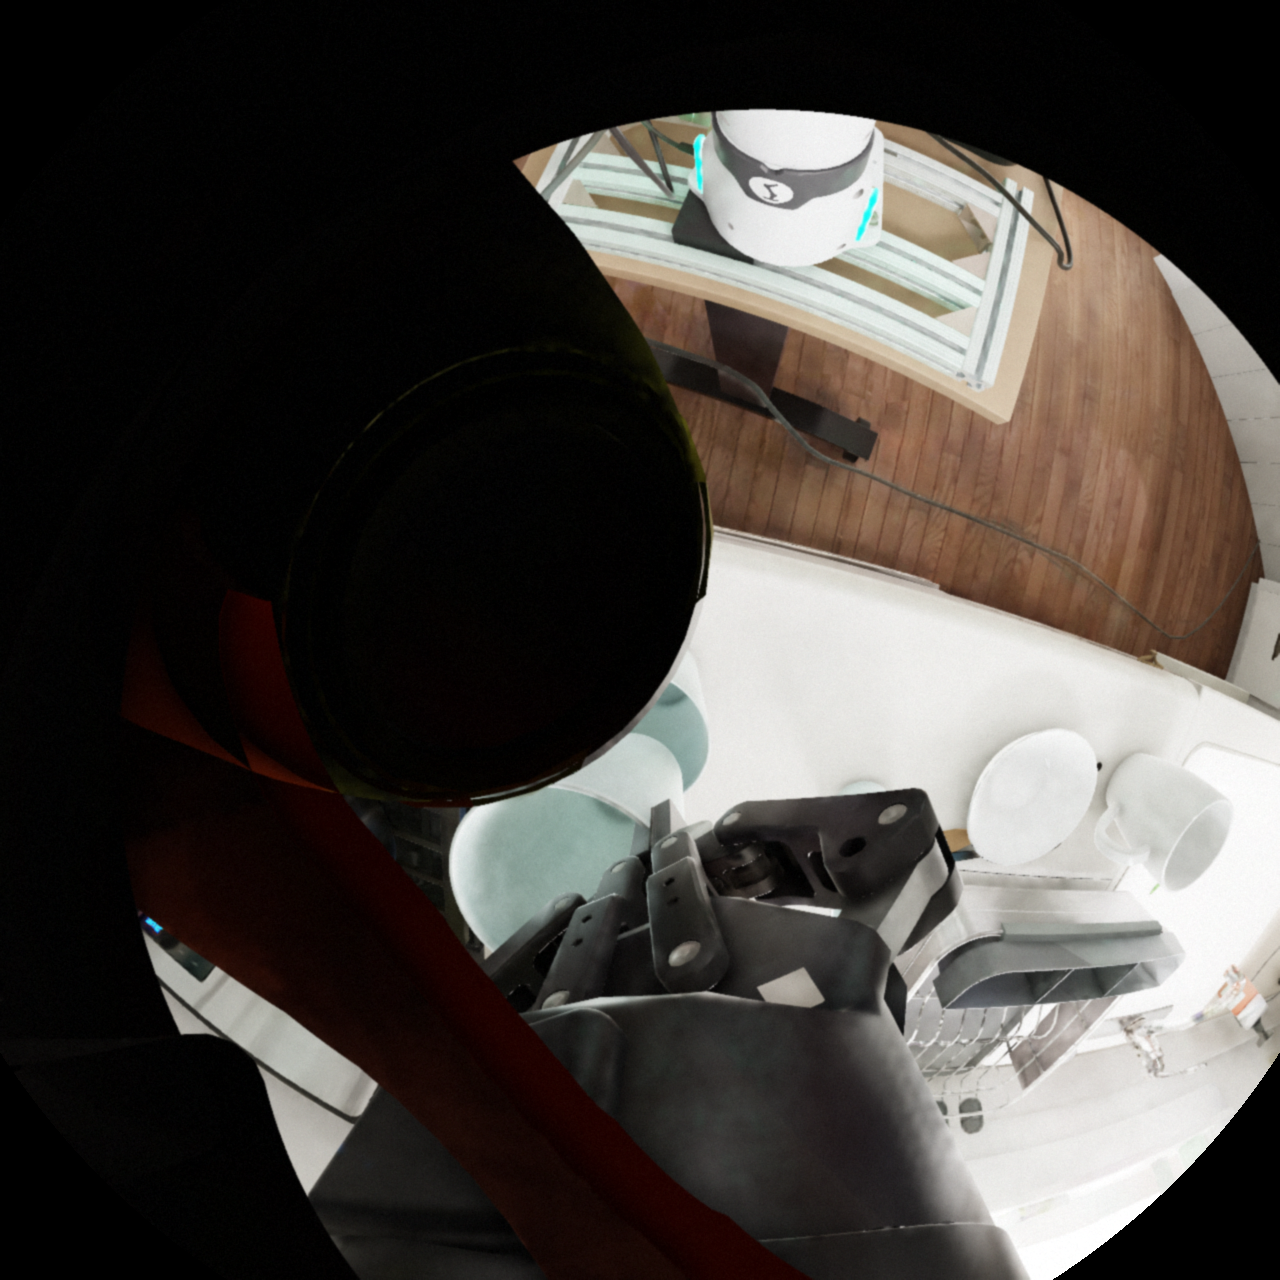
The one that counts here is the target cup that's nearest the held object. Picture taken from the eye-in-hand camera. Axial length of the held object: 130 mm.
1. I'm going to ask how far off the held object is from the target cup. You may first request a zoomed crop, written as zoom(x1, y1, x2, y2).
zoom(350, 560, 870, 1080)
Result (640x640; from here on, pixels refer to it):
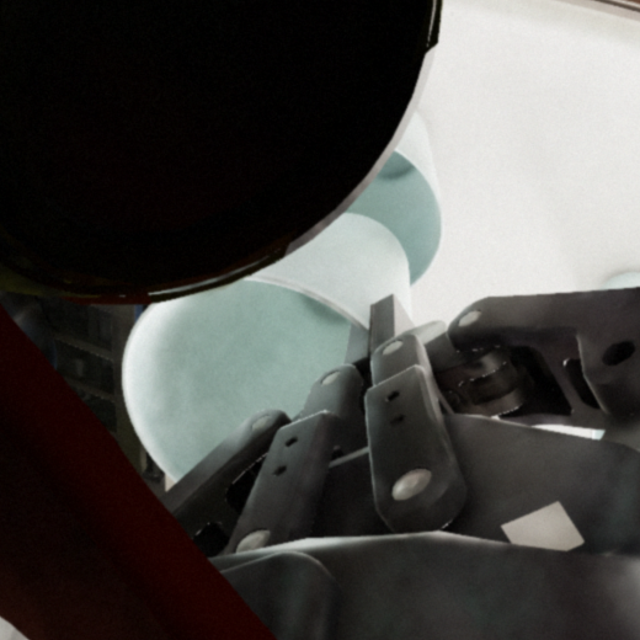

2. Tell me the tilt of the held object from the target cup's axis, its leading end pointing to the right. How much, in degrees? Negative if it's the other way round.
4

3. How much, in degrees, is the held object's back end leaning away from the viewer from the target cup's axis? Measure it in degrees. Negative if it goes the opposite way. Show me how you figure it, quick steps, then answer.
If it were straight, the held object would be seen about 32° from end-on
It's seen about 23° from end-on
Its back end leans 32 - 23 = 9° toward the viewer, so its leading end points away from the viewer
Final answer: -9

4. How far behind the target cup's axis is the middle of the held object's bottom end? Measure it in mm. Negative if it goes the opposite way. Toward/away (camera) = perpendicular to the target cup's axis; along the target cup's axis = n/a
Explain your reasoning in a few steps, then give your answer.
Leading end at (349,269), target cup at (348,223)
Gap along the axis ≈ 8.0 mm
Pushed straight in, it lands at (352,261)
Its miss has a component of 33.7 px away from the viewer
Scale that way ≈ 1.85 px/mm
Offset = 33.7 / 1.85 = 18.2 mm
Final answer: 18.2

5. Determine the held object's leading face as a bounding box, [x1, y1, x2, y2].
[291, 212, 408, 323]

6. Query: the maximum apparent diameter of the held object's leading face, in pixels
119

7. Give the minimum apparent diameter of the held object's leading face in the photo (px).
108

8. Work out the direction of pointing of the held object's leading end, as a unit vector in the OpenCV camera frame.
[0.18, -0.08, 0.98]

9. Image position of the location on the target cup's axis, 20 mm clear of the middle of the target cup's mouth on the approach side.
(339,243)
